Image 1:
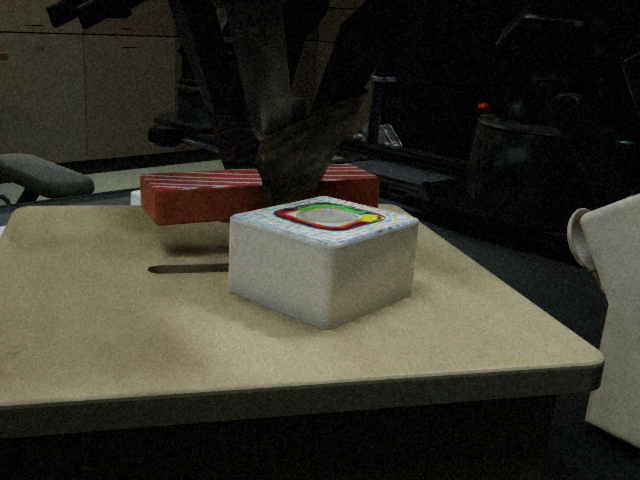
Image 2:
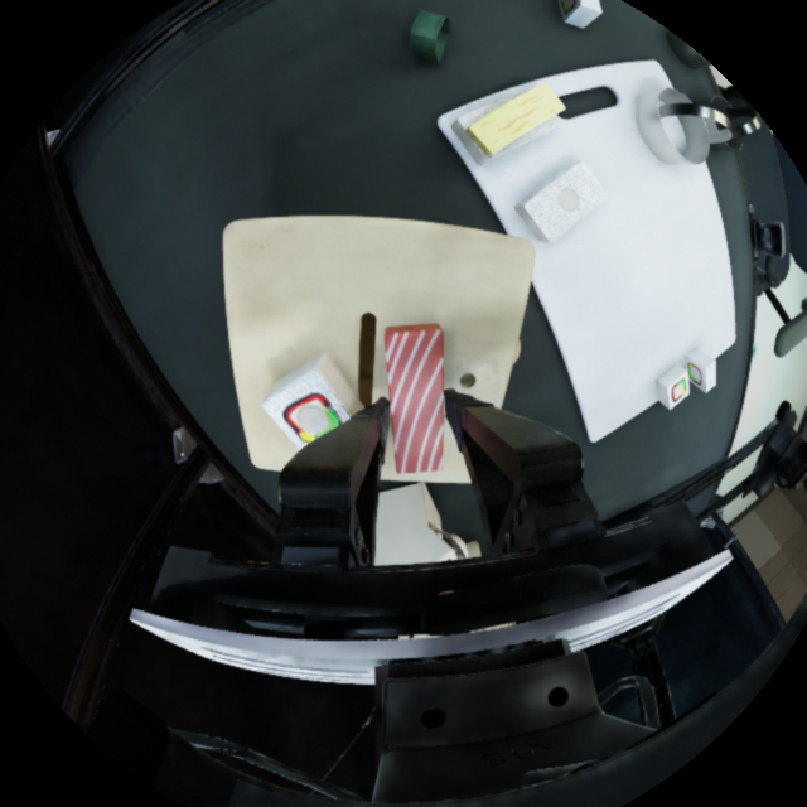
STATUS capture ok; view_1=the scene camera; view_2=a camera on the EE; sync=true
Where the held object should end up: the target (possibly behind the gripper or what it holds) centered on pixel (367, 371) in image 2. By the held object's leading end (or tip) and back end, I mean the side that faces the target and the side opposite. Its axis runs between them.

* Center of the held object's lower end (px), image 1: [261, 208]
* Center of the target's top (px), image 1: [250, 265]
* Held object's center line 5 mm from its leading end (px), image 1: [262, 193]
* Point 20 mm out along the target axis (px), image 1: [252, 201]
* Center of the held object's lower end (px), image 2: [415, 399]
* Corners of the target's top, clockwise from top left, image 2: [221, 221], [540, 241], [478, 484], [252, 468]
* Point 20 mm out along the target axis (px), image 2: [363, 390]
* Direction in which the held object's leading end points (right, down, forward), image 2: [-0.03, -0.48, 0.87]
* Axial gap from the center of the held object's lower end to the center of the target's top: 11.3 mm
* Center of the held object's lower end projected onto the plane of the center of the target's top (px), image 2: [414, 388]
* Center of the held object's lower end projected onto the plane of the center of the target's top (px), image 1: [260, 241]

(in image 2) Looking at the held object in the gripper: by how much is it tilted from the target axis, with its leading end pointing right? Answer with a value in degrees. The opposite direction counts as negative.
-0.5

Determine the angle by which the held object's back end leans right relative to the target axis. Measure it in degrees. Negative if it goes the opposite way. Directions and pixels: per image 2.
0.5

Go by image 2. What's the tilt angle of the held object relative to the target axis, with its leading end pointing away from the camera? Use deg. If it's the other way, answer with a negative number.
1.4

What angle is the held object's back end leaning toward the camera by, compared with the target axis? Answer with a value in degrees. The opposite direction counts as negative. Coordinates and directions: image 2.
1.4

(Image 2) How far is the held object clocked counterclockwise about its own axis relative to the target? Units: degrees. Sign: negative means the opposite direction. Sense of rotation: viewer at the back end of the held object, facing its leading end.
8.7

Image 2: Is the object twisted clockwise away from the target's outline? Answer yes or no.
No

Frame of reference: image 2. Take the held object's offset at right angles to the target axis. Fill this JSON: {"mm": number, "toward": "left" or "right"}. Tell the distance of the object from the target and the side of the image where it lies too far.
{"mm": 24.2, "toward": "right"}

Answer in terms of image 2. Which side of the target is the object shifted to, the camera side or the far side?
The far side, 9.0 mm.

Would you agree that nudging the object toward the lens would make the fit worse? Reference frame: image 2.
No

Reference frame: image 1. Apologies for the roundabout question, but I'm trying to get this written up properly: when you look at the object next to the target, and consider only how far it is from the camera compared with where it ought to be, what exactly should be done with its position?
Move it closer to the camera

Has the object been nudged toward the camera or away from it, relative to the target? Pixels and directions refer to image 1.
Away from it
